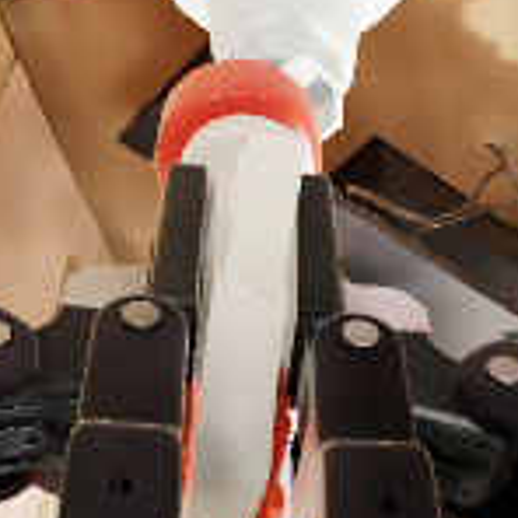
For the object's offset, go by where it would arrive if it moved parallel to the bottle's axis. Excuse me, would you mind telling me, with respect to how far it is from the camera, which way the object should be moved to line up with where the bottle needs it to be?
Nearer the camera

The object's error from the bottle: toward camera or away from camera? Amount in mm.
Away from camera, 1.8 mm.

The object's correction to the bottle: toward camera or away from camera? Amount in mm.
Toward camera, 1.8 mm.

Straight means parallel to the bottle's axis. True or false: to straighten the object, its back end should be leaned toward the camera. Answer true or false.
false

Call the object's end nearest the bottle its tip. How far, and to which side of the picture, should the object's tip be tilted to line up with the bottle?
2.6° to the right

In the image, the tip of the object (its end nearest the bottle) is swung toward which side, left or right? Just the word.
left

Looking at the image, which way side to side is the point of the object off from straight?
Left

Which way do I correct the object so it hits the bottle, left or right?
right

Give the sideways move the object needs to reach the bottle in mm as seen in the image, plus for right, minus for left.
+9.2 mm

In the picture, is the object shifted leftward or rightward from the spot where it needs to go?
It's shifted leftward.
